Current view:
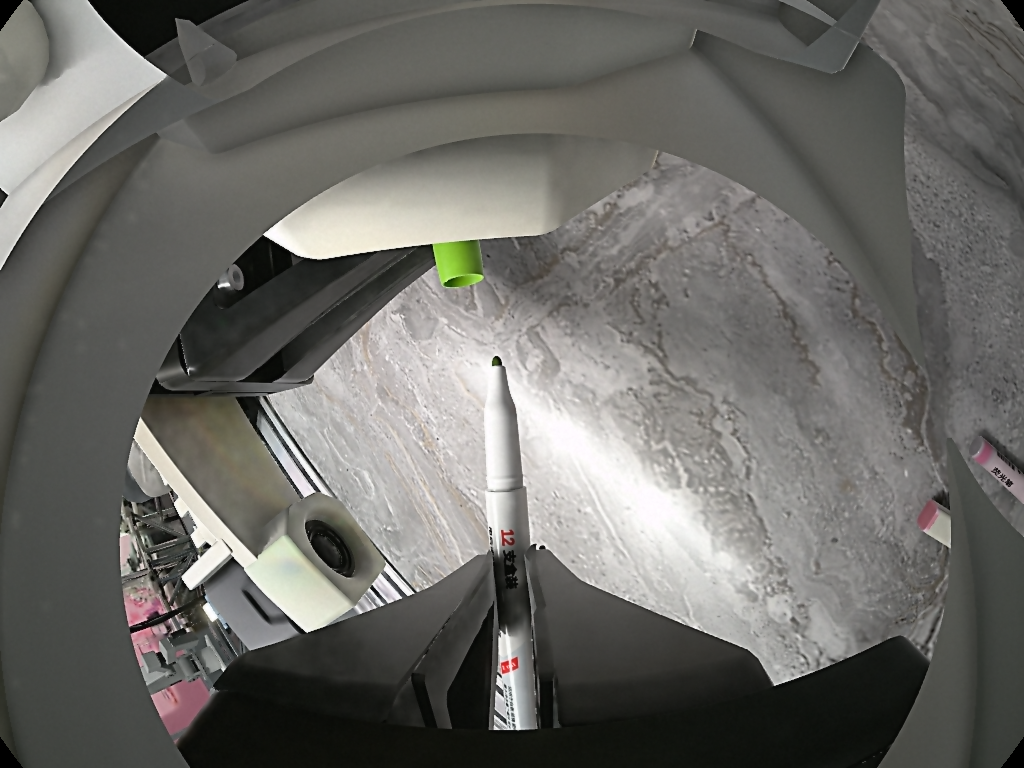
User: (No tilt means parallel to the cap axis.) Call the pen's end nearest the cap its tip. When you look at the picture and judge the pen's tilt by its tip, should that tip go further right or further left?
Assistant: The tip should go further left.
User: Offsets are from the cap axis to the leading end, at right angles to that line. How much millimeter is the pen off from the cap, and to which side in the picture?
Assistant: 4.6 mm to the right
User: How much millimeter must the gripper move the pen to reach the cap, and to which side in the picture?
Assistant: 4.6 mm to the left
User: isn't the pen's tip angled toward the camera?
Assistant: no
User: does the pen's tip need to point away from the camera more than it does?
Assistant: no
